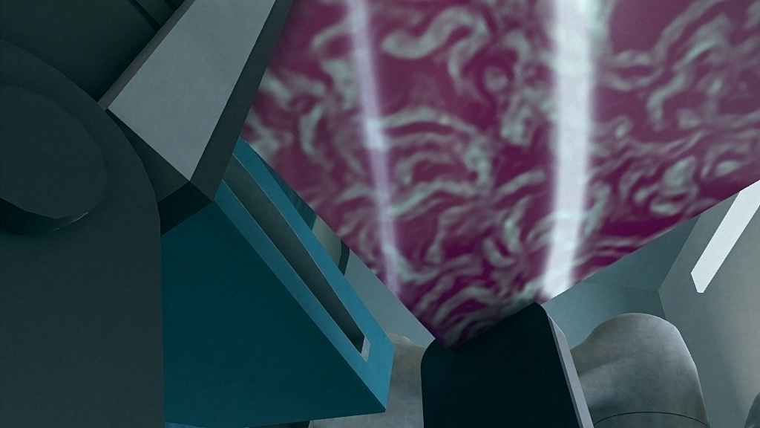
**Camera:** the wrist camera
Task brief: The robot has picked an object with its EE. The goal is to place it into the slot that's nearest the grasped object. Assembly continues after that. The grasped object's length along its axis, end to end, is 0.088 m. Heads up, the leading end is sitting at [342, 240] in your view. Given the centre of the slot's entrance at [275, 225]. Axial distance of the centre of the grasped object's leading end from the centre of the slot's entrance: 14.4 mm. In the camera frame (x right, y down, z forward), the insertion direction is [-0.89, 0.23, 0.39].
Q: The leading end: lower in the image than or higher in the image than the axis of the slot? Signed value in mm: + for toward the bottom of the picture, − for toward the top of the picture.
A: 4.5
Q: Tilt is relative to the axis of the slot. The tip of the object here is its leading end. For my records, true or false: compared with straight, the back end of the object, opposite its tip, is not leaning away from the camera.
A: False
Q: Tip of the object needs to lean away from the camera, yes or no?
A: Yes
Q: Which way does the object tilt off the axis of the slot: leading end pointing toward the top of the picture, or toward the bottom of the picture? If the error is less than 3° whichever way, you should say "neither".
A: down
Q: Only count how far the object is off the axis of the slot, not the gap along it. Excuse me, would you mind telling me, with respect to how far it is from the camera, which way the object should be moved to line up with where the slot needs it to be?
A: Farther from the camera
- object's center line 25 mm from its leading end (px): [503, 135]
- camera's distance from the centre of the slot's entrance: 9.0 cm
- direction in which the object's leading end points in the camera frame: [-0.81, 0.53, 0.25]
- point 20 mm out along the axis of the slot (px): [390, 193]
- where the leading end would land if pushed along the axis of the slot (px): [255, 262]
